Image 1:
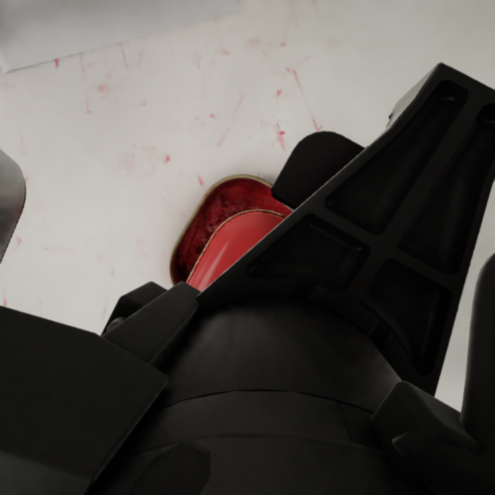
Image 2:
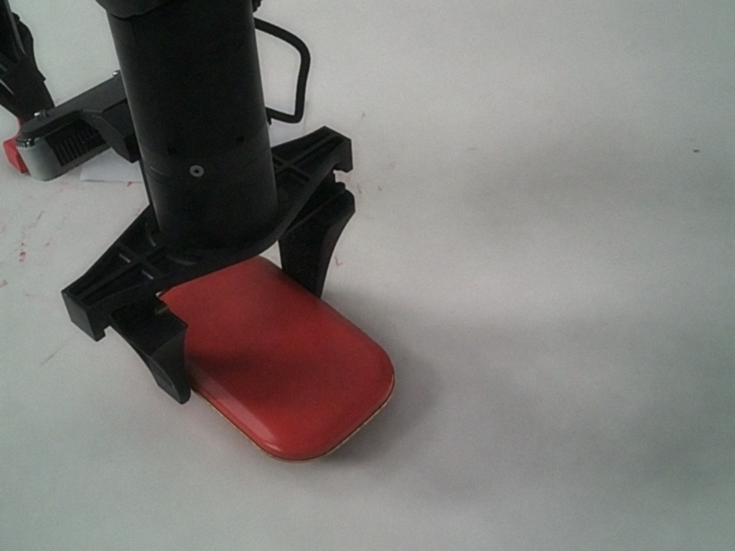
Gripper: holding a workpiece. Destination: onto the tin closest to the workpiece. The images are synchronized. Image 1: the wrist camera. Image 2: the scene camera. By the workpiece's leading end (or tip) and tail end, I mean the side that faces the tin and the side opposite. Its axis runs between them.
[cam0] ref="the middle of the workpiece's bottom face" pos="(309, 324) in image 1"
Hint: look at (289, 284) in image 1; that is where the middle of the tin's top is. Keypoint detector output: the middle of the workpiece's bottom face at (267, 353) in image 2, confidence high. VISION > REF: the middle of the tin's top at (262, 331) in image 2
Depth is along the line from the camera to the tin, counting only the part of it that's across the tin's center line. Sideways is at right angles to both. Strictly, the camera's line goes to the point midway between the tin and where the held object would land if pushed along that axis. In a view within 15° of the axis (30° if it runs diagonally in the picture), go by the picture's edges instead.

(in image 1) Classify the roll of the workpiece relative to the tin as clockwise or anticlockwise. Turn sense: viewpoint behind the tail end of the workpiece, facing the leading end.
anticlockwise
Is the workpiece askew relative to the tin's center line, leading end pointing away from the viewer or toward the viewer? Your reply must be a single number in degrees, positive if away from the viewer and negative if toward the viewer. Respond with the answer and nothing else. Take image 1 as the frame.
-5
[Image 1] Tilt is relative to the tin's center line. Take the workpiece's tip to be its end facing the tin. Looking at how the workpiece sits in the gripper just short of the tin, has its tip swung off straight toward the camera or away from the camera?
Its tip has swung 5° toward the camera.
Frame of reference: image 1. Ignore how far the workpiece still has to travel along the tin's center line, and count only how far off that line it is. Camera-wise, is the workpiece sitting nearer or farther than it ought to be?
farther
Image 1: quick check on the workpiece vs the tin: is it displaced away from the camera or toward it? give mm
away from the camera, 22.3 mm
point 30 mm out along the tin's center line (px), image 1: (296, 299)
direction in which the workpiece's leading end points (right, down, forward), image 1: [0.02, -0.17, 0.99]
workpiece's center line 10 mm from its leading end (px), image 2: (266, 341)
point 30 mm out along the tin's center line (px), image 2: (259, 293)
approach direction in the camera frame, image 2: [-0.01, 0.72, 0.69]
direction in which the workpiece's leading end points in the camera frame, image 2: [-0.02, 0.66, 0.75]
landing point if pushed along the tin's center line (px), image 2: (268, 362)
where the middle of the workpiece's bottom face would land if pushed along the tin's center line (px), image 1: (307, 320)
